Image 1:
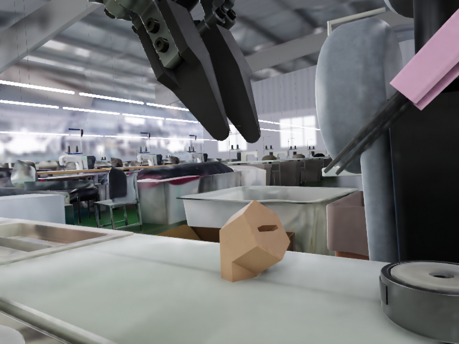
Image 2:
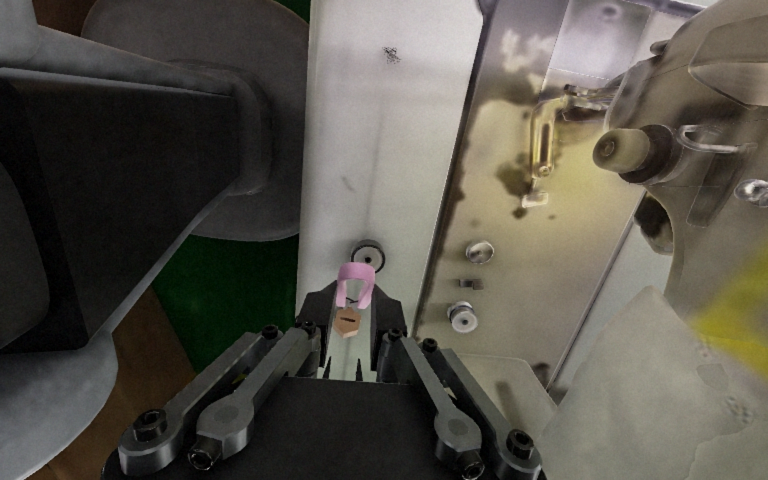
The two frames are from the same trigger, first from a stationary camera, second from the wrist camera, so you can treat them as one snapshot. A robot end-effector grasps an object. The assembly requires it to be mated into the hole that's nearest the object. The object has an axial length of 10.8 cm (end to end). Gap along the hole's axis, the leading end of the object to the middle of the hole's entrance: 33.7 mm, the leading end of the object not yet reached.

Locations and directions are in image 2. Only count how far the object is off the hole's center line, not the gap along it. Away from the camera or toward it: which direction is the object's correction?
Away from the camera.
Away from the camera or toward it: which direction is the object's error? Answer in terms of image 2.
Toward the camera.
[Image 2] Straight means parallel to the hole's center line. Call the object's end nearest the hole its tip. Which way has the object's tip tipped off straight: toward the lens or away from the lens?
Away from the lens, by 11°.
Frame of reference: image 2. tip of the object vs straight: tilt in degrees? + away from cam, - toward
+11°
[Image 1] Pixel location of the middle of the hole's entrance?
(268, 228)
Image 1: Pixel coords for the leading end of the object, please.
(330, 173)
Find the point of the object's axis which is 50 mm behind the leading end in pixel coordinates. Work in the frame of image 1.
(446, 56)
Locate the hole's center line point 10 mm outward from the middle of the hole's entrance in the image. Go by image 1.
(286, 216)
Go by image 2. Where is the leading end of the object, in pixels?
(349, 310)
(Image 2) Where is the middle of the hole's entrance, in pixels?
(347, 319)
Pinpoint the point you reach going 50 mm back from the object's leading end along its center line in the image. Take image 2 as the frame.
(352, 296)
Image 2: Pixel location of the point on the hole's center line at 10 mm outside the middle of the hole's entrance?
(348, 315)
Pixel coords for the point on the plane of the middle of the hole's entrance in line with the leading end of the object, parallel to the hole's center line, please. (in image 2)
(346, 324)
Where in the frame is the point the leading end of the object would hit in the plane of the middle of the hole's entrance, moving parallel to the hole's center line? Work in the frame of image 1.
(263, 218)
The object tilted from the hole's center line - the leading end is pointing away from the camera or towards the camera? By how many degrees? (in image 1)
Towards, 3°
